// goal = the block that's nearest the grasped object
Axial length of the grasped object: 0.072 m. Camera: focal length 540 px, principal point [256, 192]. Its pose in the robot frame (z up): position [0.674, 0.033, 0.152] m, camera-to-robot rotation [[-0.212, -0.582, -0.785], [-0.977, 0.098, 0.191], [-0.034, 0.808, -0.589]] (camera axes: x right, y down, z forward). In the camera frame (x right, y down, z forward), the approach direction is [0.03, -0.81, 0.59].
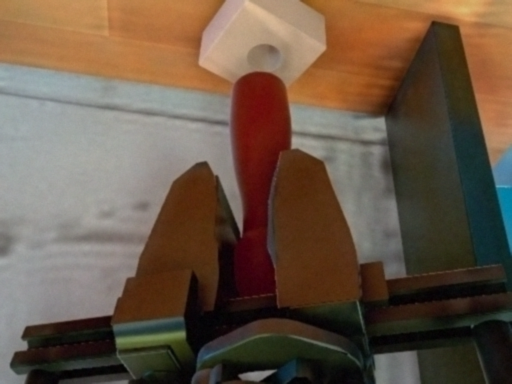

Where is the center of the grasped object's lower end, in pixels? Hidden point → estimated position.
[259, 91]
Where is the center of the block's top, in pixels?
[261, 57]
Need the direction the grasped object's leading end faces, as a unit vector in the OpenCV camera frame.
[-0.02, -0.81, 0.59]
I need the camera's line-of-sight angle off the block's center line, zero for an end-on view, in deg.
39.9
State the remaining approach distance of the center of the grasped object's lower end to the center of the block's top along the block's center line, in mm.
10.7 mm
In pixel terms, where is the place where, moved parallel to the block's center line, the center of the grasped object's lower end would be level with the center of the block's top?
[260, 68]
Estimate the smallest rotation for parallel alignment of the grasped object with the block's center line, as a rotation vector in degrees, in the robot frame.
[-3, 1, 0]
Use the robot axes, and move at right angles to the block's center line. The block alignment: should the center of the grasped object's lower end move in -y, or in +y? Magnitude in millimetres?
1.2 mm -y
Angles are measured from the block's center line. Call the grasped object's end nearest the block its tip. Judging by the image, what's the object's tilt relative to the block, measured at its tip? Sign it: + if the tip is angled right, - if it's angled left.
-3.0°
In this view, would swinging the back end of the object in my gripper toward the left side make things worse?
No
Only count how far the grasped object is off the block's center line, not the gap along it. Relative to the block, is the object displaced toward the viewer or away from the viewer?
Away from the viewer
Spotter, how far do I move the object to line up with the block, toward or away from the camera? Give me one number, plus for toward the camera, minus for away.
+4.6 mm
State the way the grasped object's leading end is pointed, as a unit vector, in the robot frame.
[0.01, 0.05, -1.00]
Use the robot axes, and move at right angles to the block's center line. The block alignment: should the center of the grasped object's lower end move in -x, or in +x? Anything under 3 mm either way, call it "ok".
+x
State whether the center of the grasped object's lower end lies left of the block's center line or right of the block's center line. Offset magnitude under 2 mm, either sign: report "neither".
neither
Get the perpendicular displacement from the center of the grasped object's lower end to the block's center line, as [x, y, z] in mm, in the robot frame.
[4.4, -1.2, 0.0]
